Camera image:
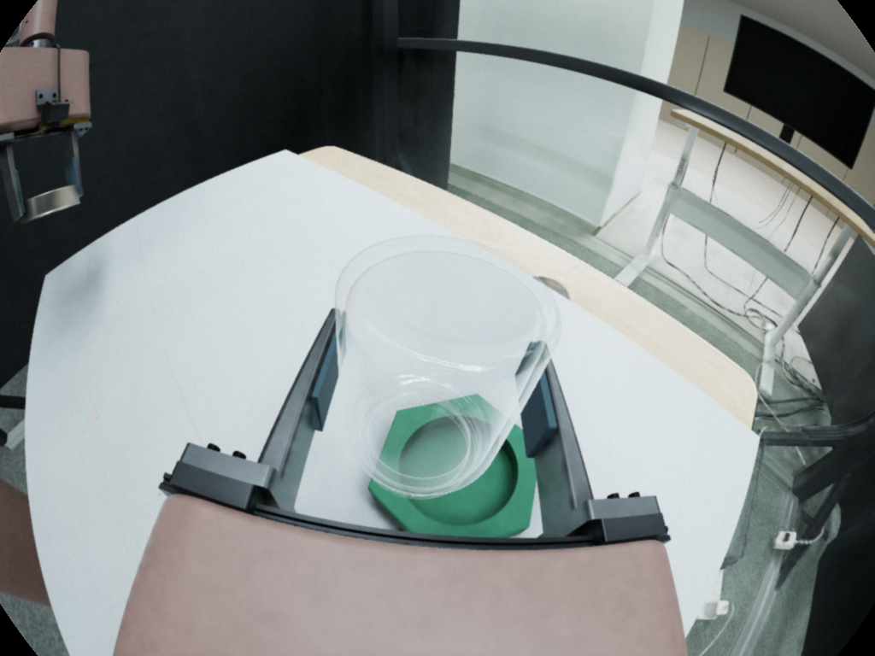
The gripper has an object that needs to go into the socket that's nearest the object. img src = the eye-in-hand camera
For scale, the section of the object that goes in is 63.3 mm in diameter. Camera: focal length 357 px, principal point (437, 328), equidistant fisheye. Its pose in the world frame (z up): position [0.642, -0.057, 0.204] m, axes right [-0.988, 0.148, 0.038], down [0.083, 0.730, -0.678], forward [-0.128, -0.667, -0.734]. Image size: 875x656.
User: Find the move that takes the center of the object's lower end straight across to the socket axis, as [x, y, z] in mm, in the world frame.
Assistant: [-21.1, 11.8, 0.0]

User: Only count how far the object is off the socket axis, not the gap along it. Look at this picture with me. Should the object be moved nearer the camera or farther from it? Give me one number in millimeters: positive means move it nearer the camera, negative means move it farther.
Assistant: +6 mm

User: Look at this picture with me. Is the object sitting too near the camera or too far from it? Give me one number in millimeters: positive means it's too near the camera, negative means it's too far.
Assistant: -6 mm

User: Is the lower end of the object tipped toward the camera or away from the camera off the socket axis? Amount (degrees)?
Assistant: Toward, 7.2°

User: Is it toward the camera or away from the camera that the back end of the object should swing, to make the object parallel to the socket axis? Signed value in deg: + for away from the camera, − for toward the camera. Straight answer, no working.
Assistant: -7.2

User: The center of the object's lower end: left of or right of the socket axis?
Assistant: Left

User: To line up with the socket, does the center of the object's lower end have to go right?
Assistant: Yes

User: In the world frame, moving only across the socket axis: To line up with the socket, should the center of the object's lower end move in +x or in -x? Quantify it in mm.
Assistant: -x, 21 mm

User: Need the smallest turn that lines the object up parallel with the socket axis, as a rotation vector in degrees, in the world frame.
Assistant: [-5, 8, 0]

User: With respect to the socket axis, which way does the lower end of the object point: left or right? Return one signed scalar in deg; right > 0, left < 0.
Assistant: -6.3

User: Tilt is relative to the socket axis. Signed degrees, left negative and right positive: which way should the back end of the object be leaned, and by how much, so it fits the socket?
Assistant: -6.3°

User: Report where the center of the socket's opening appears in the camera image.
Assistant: (459, 467)

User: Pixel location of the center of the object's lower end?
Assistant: (417, 446)

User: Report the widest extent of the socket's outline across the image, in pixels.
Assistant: 120 px

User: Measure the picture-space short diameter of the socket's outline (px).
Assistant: 109 px

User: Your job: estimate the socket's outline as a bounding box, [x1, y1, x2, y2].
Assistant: [398, 415, 517, 525]

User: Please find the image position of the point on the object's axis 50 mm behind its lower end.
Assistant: (430, 387)

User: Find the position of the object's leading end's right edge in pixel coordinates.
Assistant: (473, 455)

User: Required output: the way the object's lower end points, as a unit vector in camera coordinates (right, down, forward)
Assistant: [-0.16, 0.75, 0.64]

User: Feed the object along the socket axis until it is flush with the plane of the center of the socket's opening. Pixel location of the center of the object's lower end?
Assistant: (417, 452)
